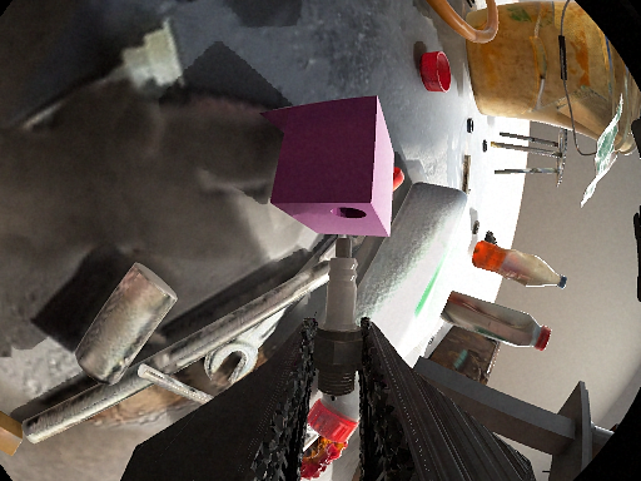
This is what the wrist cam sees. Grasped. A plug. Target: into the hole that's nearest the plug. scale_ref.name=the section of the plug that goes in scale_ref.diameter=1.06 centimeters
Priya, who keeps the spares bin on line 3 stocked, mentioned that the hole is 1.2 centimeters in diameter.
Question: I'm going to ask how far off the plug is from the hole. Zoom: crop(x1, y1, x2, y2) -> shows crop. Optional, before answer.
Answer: crop(260, 130, 460, 330)
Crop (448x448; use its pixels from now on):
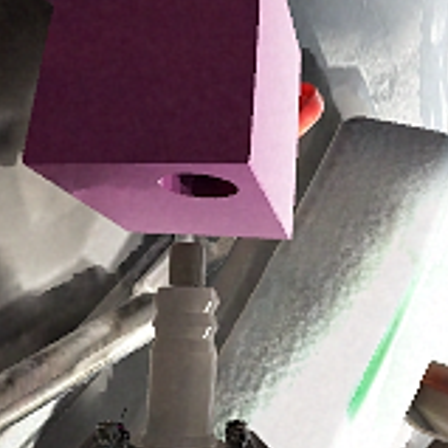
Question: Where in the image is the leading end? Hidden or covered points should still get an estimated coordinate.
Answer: (188, 243)
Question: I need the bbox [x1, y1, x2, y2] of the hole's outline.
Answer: [158, 173, 238, 198]
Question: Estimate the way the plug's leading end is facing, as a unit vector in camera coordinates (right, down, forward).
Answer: [0.05, -0.99, 0.10]
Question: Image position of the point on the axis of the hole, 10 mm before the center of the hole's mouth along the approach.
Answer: (191, 251)
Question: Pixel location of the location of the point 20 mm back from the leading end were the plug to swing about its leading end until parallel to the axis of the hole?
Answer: (173, 369)
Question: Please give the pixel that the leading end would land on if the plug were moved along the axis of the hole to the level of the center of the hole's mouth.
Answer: (193, 199)
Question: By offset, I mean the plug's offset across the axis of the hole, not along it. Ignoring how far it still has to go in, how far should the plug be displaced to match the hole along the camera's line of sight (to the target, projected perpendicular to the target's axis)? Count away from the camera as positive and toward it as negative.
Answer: -7.6 mm
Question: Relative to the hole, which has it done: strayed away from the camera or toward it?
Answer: away
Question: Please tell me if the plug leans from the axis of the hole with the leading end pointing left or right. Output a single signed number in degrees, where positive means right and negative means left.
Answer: -4.3
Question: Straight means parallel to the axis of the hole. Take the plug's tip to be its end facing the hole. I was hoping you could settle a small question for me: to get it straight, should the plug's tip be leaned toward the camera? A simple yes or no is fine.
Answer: No
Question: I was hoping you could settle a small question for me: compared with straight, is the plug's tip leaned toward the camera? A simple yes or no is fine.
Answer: Yes
